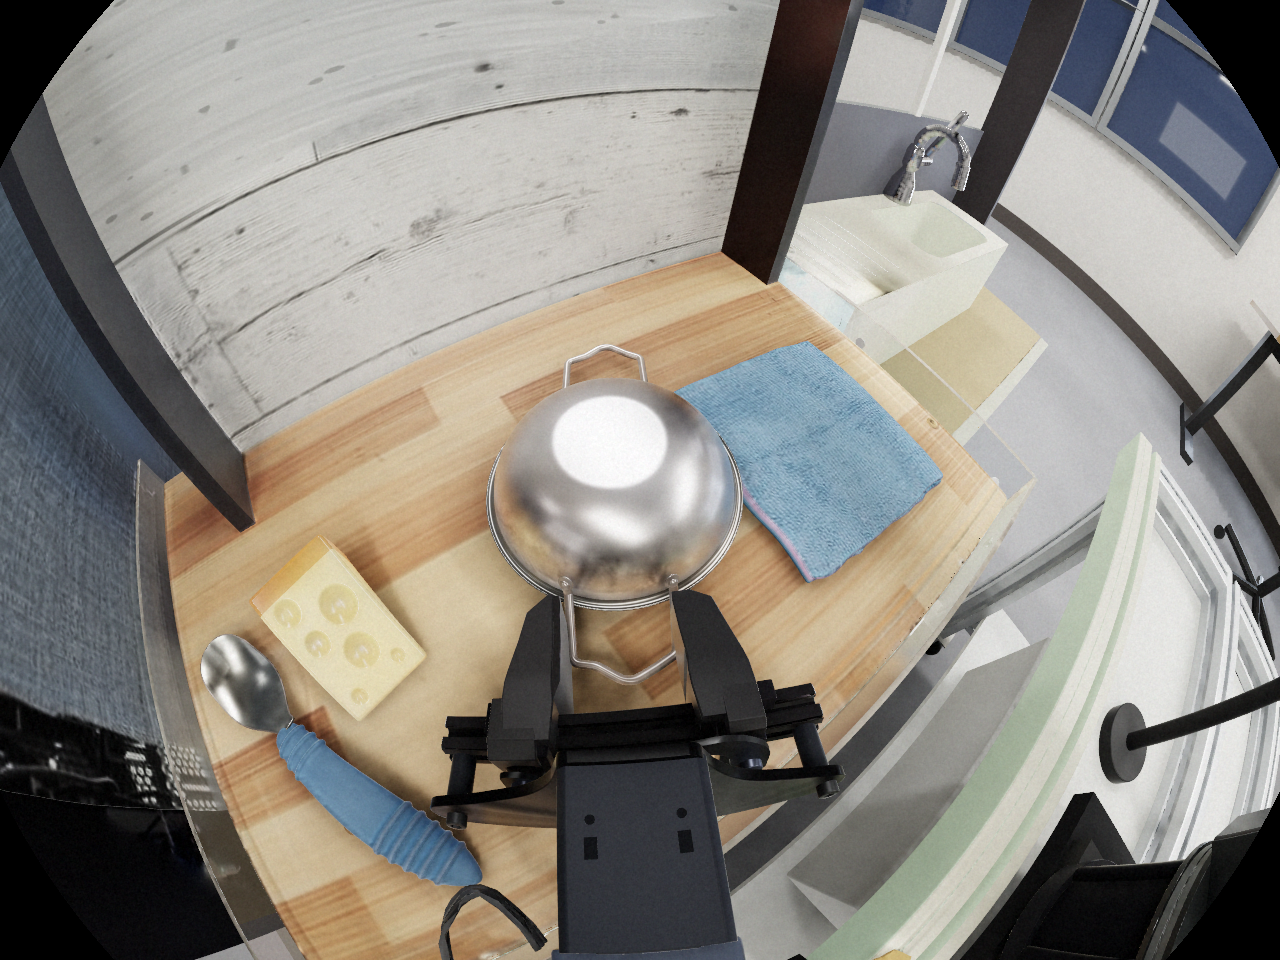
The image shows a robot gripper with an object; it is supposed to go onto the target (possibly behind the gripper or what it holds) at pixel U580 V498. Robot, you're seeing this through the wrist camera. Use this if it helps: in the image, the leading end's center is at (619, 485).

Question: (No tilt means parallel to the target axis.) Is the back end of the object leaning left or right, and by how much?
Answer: Left, 5°
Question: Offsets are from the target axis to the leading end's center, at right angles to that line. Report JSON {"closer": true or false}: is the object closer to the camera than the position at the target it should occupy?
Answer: {"closer": true}
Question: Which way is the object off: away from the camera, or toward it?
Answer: toward
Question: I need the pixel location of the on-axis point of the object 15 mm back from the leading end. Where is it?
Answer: (618, 462)
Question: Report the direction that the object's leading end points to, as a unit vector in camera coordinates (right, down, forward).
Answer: [0.00, 0.54, 0.84]
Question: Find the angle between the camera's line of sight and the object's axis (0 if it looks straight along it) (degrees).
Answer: 32
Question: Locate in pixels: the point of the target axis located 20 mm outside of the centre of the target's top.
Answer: (580, 471)
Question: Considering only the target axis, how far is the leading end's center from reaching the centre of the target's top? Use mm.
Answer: 15.3 mm
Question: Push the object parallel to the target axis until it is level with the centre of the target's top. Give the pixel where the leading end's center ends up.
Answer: (617, 505)
